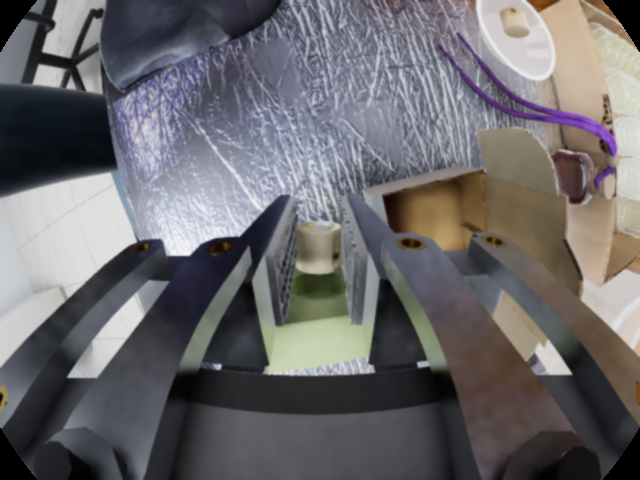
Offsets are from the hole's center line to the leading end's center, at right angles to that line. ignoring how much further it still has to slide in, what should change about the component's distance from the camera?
make it closer
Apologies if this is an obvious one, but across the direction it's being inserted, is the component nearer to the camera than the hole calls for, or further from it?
further
